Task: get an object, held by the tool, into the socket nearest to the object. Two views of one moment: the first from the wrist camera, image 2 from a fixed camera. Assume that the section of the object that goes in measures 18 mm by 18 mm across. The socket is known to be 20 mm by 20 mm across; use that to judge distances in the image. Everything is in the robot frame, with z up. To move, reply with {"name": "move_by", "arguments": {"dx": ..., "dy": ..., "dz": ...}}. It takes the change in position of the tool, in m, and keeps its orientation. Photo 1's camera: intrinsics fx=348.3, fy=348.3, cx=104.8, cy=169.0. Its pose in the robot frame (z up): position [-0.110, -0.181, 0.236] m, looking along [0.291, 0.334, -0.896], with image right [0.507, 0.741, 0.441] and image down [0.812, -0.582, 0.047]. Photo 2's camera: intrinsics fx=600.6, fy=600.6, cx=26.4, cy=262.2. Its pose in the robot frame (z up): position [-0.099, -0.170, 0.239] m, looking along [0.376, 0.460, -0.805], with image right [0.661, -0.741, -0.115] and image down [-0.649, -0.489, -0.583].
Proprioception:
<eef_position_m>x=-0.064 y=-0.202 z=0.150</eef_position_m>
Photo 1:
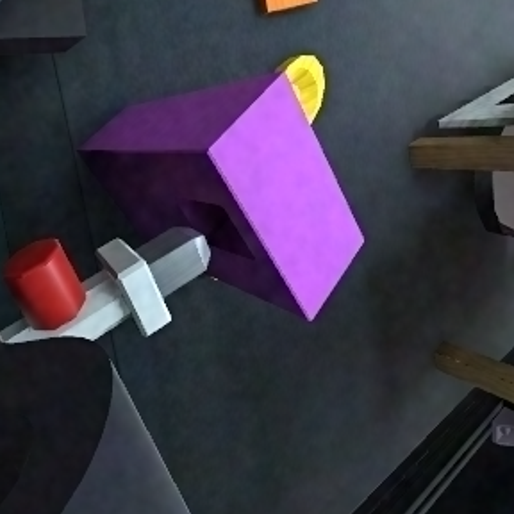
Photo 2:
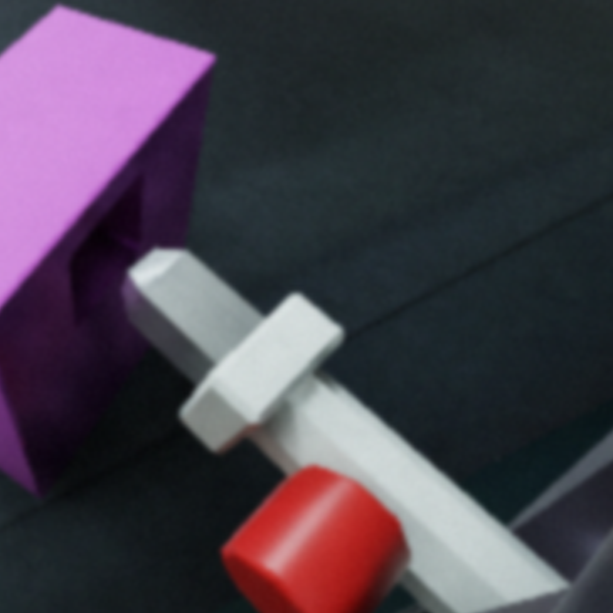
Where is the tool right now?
x=-0.064 y=-0.202 z=0.150
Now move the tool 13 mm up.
{"name": "move_by", "arguments": {"dx": 0.000, "dy": 0.000, "dz": 0.013}}
